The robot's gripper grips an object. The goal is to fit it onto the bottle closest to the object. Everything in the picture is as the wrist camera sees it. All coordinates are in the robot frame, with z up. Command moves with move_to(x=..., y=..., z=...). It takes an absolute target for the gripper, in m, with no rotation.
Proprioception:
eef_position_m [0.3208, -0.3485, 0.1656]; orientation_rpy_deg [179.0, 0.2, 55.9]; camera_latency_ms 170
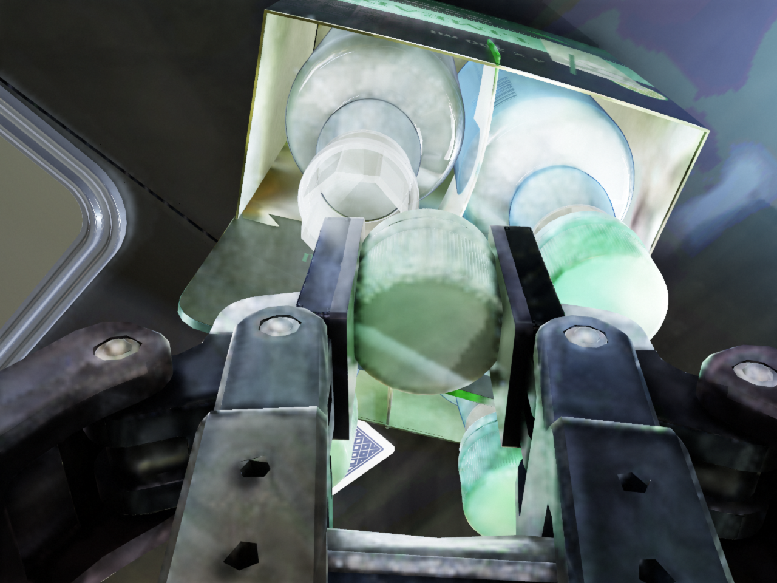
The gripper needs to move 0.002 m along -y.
move_to(x=0.3208, y=-0.3505, z=0.1656)
